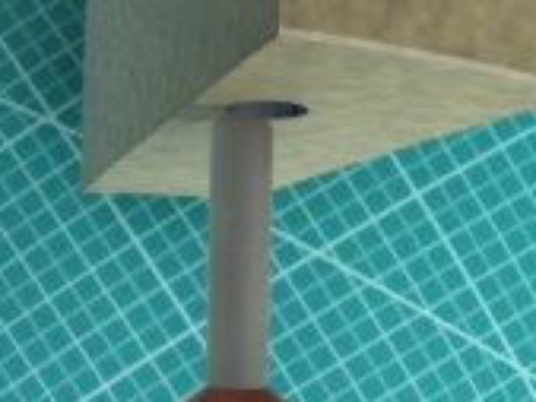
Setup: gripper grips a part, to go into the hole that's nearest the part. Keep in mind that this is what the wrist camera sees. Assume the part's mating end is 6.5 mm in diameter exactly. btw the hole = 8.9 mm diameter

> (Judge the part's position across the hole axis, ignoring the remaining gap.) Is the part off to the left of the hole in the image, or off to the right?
It's off to the left.

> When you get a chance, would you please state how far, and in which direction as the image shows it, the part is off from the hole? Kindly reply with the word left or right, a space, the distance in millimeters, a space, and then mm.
left 2.6 mm

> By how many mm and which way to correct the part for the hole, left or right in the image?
2.6 mm right
